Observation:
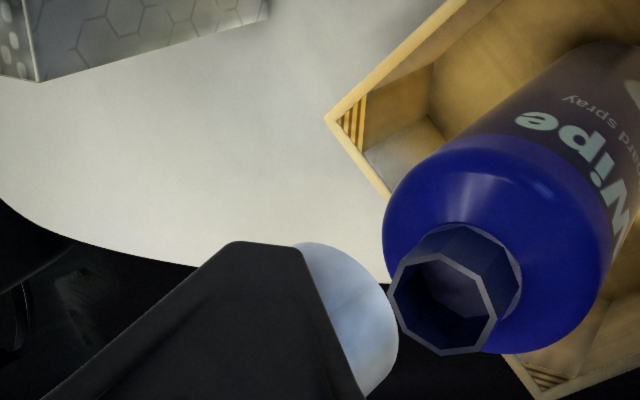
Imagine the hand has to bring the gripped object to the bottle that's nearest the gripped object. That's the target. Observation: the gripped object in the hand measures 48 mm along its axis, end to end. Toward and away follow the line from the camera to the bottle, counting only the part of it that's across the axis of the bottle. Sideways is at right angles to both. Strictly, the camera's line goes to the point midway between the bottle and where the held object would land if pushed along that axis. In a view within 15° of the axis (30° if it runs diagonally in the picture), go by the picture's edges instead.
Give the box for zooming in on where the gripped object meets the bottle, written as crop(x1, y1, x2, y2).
crop(170, 10, 560, 400)
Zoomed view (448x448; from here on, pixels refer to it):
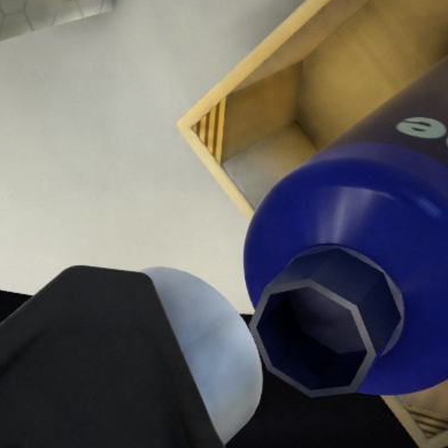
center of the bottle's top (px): (309, 339)
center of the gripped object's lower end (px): (181, 352)
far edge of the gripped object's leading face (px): (140, 399)
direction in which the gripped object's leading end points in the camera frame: [0.57, -0.31, 0.76]
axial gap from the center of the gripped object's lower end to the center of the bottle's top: 24.1 mm
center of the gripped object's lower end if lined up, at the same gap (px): (247, 413)
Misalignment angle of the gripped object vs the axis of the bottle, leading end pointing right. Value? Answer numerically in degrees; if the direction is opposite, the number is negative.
3.5
